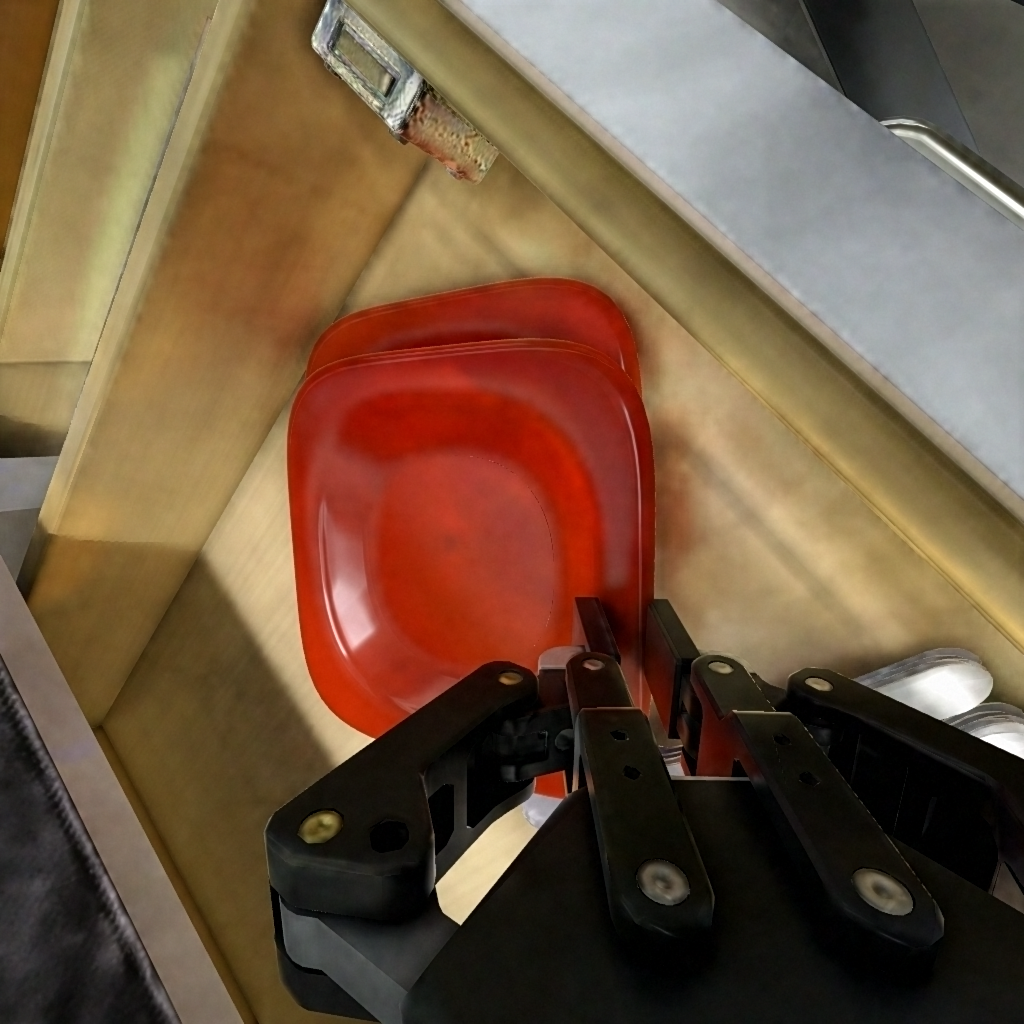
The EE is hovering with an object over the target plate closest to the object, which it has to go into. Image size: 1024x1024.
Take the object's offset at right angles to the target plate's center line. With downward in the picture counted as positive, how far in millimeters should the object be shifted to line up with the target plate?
-23.8 mm
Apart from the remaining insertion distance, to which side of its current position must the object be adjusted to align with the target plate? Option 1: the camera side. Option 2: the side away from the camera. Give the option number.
2
